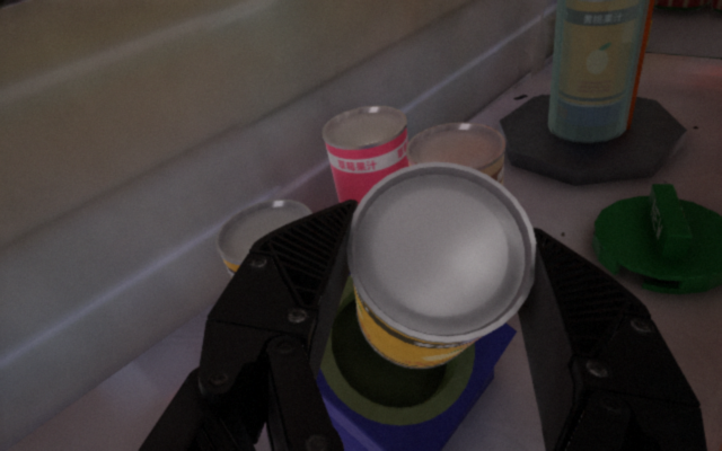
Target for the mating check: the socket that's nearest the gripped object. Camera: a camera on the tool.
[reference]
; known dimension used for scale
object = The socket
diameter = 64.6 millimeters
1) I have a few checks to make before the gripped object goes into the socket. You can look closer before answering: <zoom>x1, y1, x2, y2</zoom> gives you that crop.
<zoom>250, 91, 610, 451</zoom>
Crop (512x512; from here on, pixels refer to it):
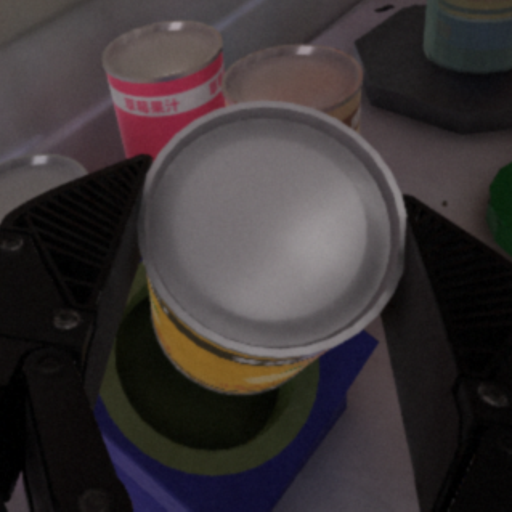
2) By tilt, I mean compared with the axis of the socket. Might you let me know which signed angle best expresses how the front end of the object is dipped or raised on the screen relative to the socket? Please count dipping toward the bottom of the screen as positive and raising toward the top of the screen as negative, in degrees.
-6°
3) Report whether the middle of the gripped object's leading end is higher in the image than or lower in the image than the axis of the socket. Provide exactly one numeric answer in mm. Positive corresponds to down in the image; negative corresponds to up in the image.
-15.3
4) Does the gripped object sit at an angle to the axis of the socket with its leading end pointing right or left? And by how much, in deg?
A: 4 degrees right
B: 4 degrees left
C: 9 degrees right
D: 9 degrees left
C
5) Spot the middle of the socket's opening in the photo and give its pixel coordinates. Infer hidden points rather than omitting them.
(207, 351)
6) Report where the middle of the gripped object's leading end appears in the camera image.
(237, 305)
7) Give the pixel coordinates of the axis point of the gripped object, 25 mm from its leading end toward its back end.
(243, 288)
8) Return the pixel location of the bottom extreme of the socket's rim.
(211, 450)
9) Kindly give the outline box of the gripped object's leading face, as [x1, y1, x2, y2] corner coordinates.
[150, 222, 324, 395]
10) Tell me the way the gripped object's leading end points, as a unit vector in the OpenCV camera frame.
[0.02, 0.36, 0.93]
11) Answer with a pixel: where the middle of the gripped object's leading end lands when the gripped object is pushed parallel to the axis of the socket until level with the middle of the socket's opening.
(233, 310)
